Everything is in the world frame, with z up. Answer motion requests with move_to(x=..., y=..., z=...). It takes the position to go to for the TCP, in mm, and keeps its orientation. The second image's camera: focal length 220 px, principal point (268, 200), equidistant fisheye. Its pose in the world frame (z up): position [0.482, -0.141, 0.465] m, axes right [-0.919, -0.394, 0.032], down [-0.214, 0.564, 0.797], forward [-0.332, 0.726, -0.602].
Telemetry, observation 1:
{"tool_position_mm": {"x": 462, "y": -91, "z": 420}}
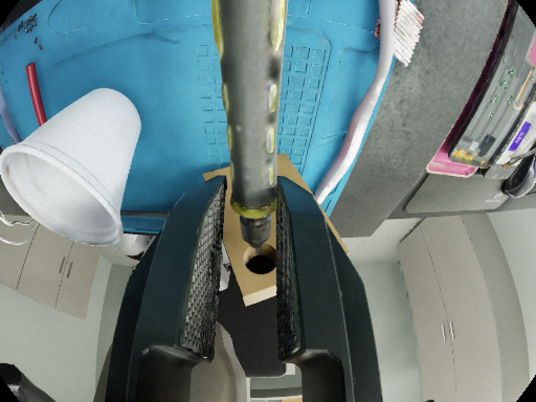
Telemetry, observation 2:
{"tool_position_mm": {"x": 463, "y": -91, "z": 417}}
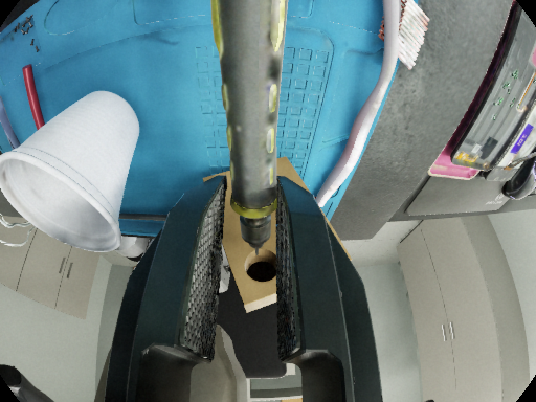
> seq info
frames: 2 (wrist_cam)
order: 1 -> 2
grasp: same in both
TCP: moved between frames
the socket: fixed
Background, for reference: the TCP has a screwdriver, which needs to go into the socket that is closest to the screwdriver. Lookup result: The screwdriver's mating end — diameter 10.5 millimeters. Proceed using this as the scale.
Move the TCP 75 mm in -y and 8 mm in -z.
move_to(x=463, y=-166, z=409)

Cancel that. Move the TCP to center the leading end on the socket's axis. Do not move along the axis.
move_to(x=461, y=-92, z=418)

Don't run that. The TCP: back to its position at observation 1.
move_to(x=462, y=-91, z=420)
